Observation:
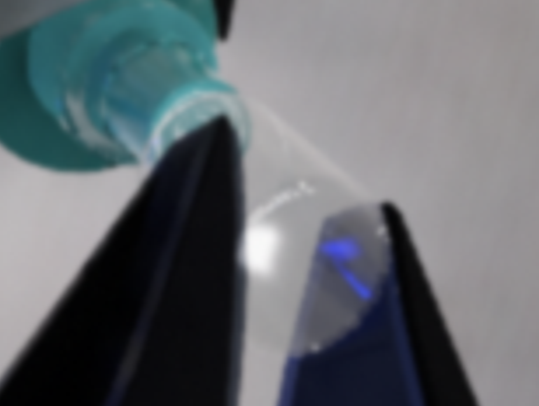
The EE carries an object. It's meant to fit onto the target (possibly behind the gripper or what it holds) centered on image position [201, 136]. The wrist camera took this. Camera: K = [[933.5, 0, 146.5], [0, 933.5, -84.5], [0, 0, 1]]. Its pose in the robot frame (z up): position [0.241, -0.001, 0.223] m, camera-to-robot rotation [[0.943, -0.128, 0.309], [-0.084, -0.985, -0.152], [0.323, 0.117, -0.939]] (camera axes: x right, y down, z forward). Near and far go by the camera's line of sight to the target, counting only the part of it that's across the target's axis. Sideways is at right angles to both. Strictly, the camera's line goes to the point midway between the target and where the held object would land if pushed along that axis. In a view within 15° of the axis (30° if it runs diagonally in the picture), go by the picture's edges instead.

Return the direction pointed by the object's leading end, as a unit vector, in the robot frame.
[0.02, 0.01, -1.00]

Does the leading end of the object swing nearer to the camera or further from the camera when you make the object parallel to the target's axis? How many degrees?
0°

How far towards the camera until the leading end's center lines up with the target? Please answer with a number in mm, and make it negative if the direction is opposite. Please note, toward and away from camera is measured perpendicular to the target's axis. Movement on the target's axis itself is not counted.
3.8

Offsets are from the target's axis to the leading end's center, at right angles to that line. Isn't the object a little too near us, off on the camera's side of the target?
No

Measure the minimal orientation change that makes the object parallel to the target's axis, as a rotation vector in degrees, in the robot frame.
[-1, 1, 0]

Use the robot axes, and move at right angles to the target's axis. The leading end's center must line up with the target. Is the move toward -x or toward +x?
-x

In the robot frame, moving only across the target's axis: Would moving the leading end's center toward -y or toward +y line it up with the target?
+y
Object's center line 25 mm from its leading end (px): (308, 268)
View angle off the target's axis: 30°
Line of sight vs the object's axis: 31°
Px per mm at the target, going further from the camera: 7.0
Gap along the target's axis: 1.6 mm
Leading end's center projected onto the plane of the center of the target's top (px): (210, 166)
